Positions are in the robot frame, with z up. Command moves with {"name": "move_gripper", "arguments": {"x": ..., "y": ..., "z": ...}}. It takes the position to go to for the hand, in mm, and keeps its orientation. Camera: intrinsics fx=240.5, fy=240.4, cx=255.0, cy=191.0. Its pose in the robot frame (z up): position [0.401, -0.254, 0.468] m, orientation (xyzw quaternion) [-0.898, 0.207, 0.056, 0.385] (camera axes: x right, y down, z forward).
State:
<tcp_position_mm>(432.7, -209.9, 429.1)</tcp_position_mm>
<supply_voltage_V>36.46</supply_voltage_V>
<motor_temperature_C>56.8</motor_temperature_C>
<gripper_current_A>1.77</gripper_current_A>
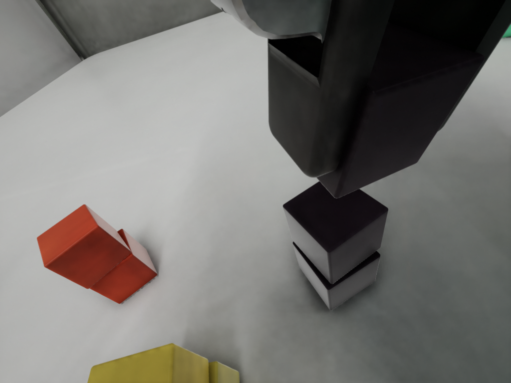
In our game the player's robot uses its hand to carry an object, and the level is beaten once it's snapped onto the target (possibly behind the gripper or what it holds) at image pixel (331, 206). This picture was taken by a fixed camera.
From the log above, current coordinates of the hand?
(432.7, -209.9, 429.1)
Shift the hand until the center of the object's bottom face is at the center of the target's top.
{"name": "move_gripper", "arguments": {"x": 429.7, "y": -206.9, "z": 404.0}}
